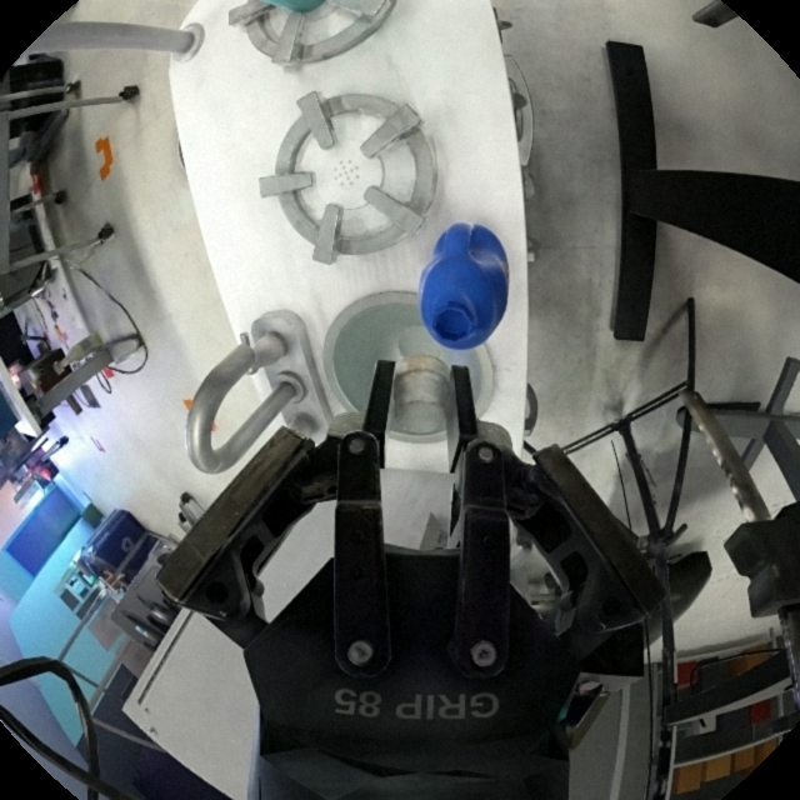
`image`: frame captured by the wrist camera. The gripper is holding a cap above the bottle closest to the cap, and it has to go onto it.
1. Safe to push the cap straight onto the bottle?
Not yet. Swing the cap's rear end 14.2° left and 4.6° closer to the camera, pivoting on its leading end. Move the cap 3.9 mm right and 11.8 mm closer to the camera. Then push it straight on.
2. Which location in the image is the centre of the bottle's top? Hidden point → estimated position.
(451, 325)
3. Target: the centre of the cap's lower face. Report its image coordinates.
(421, 376)
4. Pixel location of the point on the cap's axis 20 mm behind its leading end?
(420, 411)
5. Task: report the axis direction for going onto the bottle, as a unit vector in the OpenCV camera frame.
[0.28, -0.57, 0.77]
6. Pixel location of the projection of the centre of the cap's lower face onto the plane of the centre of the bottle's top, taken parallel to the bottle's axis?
(436, 342)
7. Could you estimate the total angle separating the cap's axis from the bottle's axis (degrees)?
14.9°
